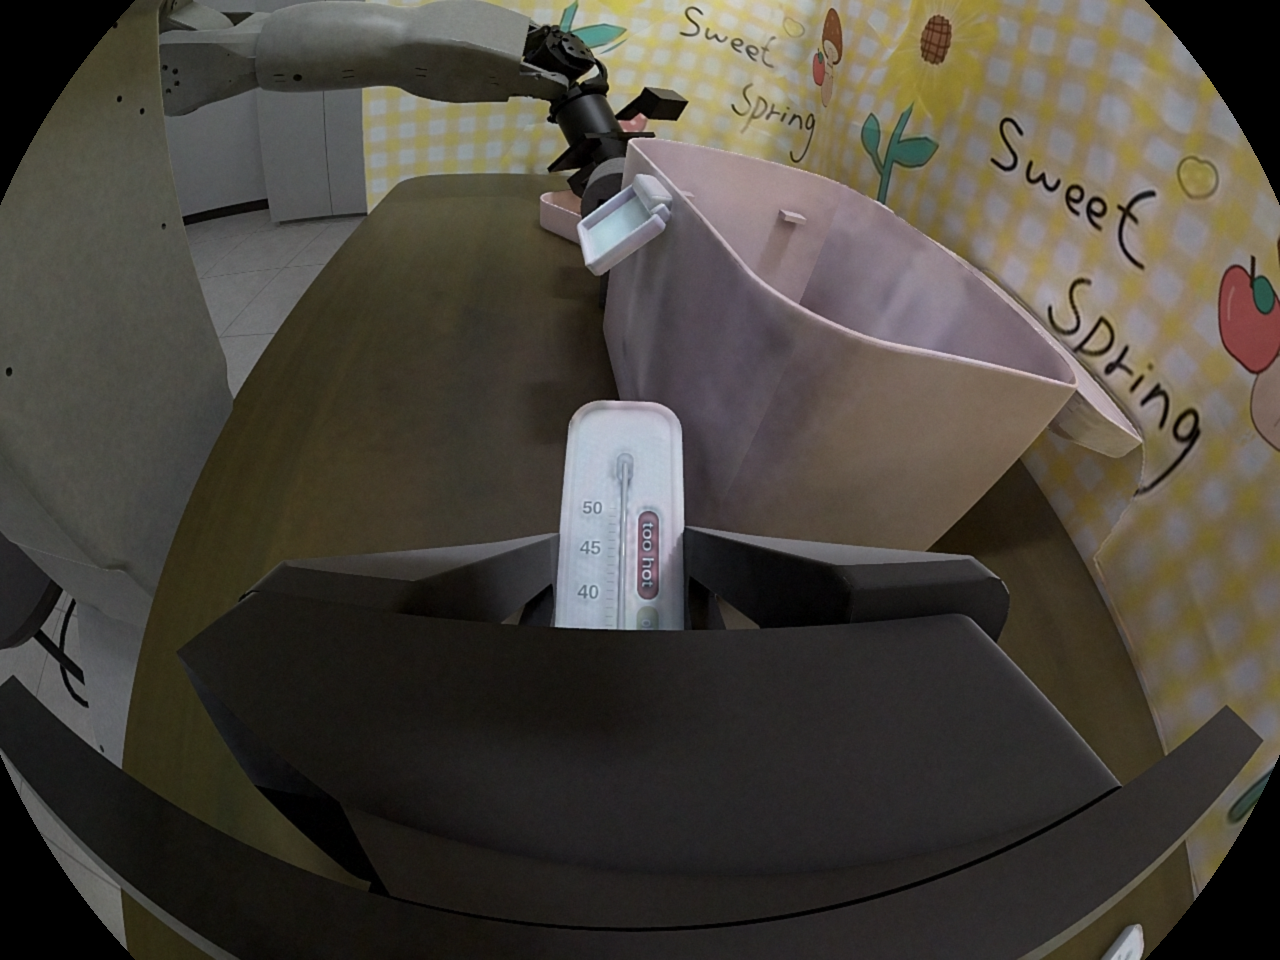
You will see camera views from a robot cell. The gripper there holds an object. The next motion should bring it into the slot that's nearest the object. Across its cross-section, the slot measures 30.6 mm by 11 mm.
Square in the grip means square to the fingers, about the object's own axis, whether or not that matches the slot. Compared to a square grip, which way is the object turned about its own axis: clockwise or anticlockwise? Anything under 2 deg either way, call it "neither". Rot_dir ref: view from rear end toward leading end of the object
neither
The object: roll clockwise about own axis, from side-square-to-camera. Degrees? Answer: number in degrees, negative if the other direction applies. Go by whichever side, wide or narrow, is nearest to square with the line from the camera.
0
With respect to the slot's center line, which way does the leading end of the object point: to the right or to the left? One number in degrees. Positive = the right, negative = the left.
0
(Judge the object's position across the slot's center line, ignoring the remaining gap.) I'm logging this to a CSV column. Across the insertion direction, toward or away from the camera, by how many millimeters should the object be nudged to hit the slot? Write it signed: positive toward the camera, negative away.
-8.9
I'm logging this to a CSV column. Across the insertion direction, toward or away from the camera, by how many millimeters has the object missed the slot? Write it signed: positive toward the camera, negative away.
8.9
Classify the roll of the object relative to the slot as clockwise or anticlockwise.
Anticlockwise
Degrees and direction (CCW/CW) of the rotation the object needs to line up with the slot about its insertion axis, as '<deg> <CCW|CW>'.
7 CW
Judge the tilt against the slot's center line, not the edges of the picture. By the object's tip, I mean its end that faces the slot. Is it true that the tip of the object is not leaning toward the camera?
No
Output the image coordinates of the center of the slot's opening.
(620, 209)
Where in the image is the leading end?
(625, 409)
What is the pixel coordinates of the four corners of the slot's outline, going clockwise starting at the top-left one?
(597, 198), (644, 204), (642, 220), (595, 214)
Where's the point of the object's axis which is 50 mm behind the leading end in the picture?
(620, 590)
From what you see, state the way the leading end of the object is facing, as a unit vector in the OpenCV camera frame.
[0.01, -0.91, 0.42]
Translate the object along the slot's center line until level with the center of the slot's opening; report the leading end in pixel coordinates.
(631, 197)
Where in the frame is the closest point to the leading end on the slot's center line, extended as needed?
(600, 431)
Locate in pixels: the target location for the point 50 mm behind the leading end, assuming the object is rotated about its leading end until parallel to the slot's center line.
(623, 568)
